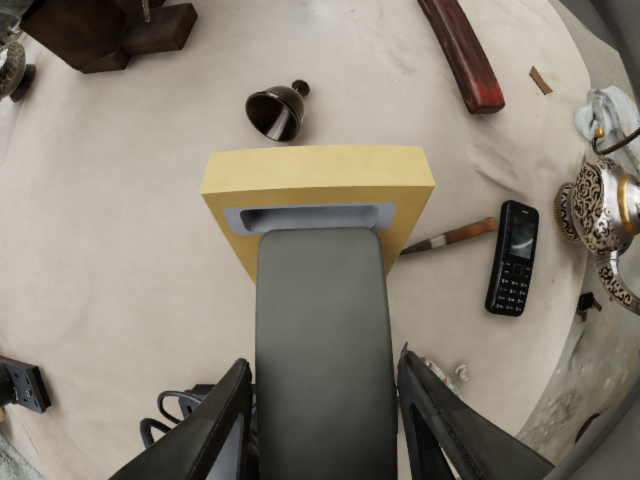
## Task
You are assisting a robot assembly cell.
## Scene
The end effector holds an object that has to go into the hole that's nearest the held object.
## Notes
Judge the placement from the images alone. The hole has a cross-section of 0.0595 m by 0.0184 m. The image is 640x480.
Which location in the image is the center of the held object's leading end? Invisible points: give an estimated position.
[318, 231]

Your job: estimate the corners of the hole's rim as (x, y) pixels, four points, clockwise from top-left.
[237, 210], [380, 205], [374, 228], [247, 232]

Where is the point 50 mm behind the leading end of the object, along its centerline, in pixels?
[323, 344]

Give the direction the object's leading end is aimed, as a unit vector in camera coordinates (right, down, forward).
[-0.04, -0.91, 0.40]

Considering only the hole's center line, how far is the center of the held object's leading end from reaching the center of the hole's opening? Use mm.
1.9 mm

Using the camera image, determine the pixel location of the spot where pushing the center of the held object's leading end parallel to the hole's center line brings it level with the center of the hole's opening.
[318, 228]

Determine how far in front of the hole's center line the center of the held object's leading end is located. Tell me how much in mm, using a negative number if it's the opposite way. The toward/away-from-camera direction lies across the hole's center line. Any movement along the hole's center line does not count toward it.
-7.6

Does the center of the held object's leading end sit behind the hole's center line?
Yes

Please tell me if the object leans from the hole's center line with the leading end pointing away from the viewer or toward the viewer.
Toward

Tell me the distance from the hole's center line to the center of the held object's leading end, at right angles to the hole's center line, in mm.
8.6 mm
